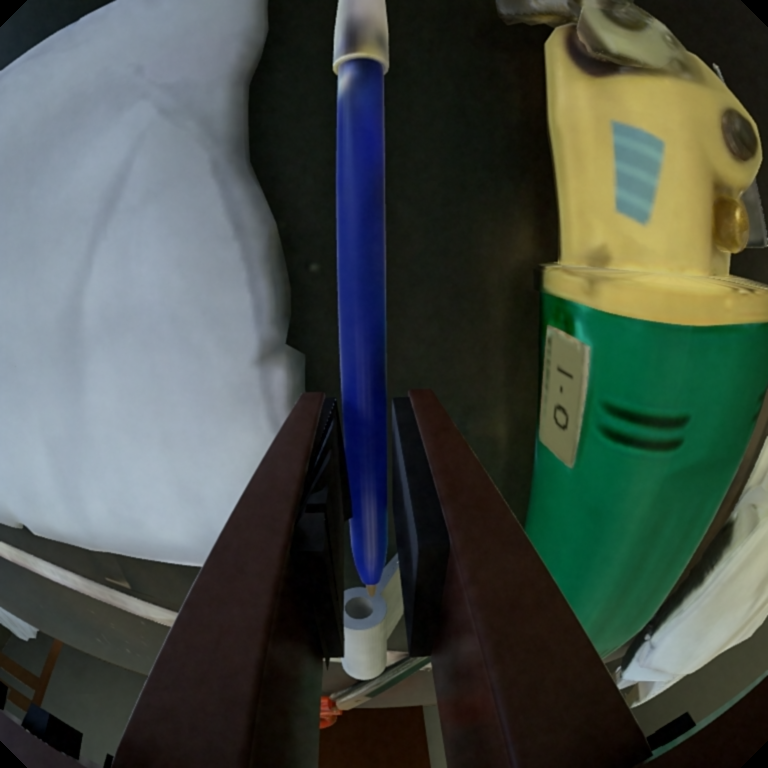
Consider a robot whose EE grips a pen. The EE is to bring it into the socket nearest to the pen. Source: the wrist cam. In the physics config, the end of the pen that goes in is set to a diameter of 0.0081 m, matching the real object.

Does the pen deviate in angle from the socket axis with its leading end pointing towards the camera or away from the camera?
Towards
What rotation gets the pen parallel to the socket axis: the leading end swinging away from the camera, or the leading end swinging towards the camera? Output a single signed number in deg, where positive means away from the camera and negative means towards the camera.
+3
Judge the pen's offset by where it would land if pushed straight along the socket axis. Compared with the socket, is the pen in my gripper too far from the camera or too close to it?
It's too close to the camera.
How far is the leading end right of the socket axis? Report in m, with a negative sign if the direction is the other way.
+0.0037
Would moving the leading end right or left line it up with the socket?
Left
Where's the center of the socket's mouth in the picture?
(359, 607)
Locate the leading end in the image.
(371, 598)
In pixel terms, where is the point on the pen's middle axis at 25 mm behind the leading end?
(368, 527)
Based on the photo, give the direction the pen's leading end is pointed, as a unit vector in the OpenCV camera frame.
[0.01, 0.96, 0.30]
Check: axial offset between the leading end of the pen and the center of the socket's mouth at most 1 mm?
No
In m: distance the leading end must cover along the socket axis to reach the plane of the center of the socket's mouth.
0.0174 m
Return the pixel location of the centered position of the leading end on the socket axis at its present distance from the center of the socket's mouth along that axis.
(356, 574)
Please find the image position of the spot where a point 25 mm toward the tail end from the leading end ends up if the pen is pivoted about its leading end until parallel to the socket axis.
(369, 532)
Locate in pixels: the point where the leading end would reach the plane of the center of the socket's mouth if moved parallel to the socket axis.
(373, 630)
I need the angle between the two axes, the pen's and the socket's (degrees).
3
